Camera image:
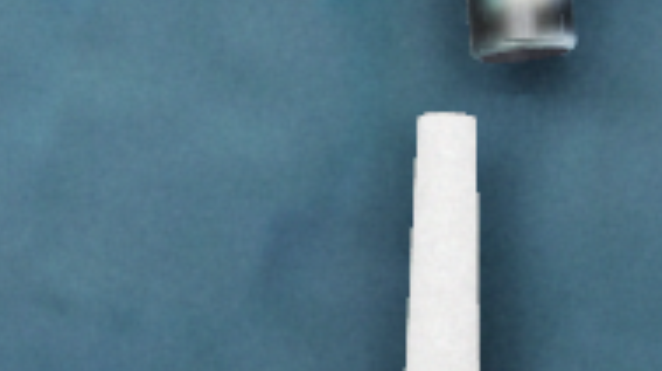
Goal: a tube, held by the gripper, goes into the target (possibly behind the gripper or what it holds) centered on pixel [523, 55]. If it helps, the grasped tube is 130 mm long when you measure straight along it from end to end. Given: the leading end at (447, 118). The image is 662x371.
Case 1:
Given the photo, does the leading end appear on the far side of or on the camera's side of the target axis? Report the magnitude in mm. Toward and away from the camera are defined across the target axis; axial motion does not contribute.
Hard to tell from this view: probably between 13.0 mm to the camera's side and 1.0 mm to the camera's side. A closer look or another angle would help.
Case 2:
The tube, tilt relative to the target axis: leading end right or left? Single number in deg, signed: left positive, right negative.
-6
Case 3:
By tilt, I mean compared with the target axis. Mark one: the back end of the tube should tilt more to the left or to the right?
right
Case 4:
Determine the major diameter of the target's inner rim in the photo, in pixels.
89
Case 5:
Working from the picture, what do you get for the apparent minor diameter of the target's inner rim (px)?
11
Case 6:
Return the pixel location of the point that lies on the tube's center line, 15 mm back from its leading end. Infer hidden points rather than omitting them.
(444, 265)
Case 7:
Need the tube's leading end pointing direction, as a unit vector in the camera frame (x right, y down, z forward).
[0.02, -0.99, -0.14]
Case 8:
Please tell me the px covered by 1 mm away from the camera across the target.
1.3
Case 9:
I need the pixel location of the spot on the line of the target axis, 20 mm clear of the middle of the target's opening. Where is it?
(537, 249)
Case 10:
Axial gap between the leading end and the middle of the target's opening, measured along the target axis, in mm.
5.8 mm
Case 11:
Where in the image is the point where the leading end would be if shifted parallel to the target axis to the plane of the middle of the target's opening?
(442, 59)
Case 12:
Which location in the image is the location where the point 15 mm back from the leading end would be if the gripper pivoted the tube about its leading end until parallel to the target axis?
(459, 264)
